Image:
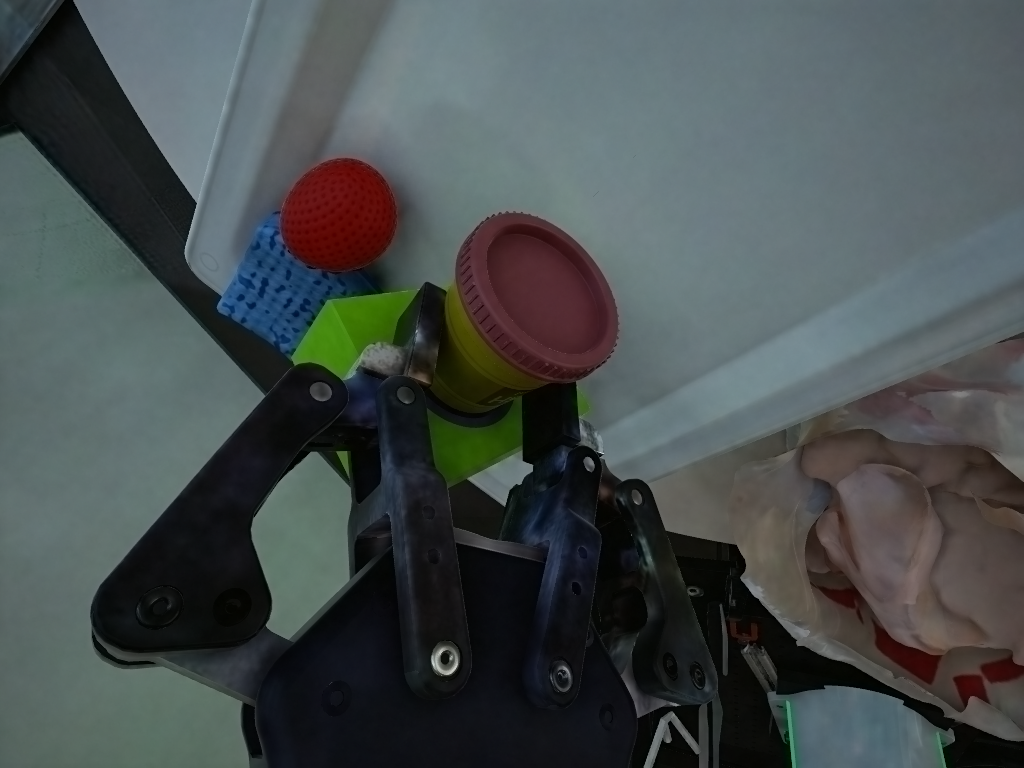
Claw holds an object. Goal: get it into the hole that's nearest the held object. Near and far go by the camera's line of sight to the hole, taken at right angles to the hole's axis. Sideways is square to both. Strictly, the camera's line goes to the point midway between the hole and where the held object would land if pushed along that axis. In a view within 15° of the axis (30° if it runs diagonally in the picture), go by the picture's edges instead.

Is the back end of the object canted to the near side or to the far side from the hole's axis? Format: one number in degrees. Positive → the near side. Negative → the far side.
6.0

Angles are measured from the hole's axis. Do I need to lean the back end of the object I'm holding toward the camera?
No.

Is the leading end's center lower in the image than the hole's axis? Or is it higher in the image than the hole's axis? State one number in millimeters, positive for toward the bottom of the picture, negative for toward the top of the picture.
1.8

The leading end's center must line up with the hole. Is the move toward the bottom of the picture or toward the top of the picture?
up
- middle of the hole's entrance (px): [459, 363]
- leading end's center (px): [465, 365]
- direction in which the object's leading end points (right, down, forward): [-0.54, 0.40, 0.74]
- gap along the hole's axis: 2.9 mm
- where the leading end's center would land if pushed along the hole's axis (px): [460, 369]
